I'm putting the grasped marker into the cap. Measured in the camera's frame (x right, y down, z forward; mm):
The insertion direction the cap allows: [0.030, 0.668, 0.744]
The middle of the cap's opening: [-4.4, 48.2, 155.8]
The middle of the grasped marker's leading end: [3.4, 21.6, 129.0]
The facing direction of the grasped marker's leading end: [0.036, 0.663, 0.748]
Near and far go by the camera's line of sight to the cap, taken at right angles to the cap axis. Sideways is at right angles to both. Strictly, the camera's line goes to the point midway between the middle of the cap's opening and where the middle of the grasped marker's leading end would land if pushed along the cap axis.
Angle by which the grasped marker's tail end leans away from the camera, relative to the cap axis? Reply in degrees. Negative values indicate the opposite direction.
-0.4
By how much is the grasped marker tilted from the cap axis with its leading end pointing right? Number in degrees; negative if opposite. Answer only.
0.4
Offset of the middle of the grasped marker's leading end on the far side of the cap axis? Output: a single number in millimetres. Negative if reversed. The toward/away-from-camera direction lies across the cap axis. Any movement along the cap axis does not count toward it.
1
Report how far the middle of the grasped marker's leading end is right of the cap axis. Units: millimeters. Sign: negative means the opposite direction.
9
